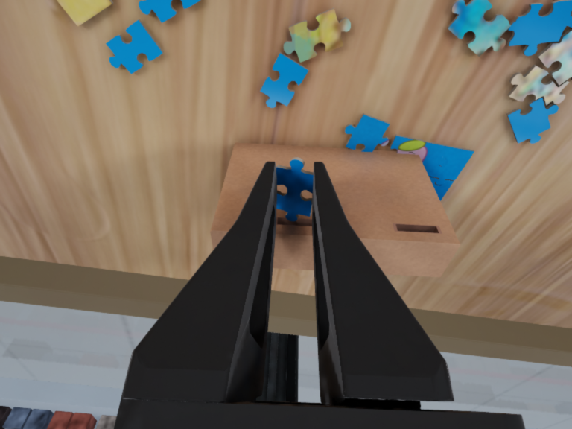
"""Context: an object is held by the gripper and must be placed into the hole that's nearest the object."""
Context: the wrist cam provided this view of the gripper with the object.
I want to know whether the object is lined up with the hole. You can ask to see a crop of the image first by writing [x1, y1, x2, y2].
[240, 130, 350, 240]
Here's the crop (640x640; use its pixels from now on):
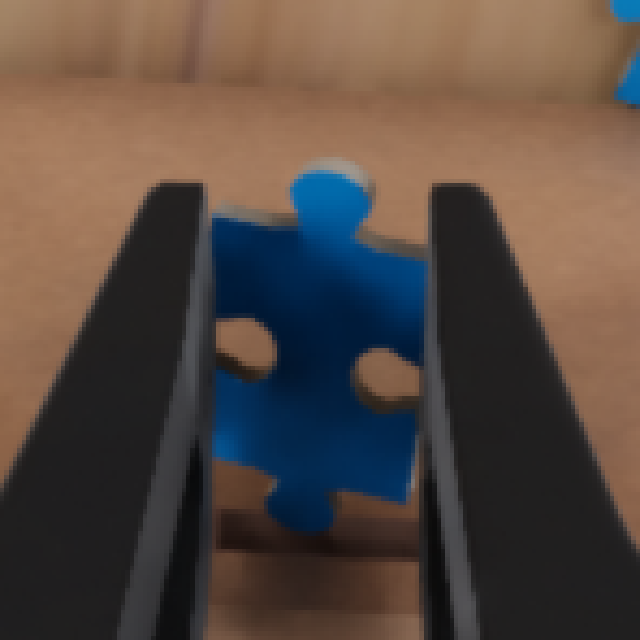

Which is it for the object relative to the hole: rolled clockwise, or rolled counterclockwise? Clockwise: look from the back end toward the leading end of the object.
clockwise

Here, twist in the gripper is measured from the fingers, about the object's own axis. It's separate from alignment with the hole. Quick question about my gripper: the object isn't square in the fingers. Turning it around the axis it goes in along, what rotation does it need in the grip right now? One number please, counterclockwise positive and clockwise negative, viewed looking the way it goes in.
14.0°

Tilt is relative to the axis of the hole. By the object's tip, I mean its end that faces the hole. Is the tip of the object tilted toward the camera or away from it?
toward

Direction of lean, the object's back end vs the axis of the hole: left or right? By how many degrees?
right, 1.0°

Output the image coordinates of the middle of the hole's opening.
(336, 536)

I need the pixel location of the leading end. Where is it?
(300, 523)

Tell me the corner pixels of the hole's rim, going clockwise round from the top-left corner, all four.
(218, 510), (455, 522), (457, 562), (215, 549)

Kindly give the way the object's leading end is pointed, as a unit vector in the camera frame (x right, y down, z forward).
[-0.06, 0.74, 0.67]

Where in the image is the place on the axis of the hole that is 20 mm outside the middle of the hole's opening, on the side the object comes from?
(357, 318)

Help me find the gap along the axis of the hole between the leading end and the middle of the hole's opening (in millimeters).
1.1 mm

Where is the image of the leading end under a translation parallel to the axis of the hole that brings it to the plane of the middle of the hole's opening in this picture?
(299, 534)

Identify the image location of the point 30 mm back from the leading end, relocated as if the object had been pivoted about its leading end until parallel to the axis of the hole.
(327, 173)

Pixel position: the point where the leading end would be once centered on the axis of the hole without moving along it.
(337, 525)
